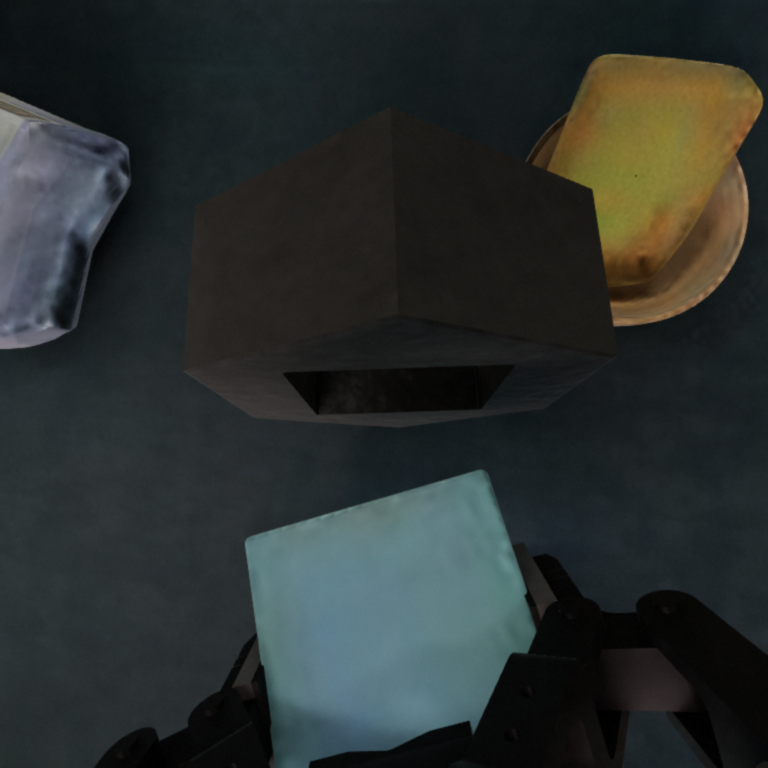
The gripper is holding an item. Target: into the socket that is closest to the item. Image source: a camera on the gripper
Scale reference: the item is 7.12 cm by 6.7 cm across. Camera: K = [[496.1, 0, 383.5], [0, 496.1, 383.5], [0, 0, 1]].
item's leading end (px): (382, 515)
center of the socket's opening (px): (398, 394)
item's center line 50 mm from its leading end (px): (423, 680)
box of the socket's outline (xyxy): [281, 364, 516, 414]
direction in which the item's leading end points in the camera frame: [-0.25, -0.89, 0.39]
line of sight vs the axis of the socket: 77°
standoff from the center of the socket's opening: 44 mm
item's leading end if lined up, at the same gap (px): (402, 515)
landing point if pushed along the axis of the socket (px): (379, 391)
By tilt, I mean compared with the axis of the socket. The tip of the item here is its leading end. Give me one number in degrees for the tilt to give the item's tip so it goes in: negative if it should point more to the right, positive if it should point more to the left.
-13°
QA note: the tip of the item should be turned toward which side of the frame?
Right
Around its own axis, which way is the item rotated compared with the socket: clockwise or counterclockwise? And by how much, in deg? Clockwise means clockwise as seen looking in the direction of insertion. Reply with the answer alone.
counterclockwise, 7°
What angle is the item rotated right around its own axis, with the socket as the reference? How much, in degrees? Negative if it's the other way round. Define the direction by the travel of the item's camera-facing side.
-7
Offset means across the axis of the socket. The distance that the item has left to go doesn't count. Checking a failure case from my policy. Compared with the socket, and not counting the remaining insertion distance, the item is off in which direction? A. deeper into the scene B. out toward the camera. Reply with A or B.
B
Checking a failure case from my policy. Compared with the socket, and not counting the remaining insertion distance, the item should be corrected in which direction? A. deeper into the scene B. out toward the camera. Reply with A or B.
A
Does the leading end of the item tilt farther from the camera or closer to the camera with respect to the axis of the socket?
farther
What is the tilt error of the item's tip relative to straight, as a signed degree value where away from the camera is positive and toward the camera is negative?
+9°
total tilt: 15°
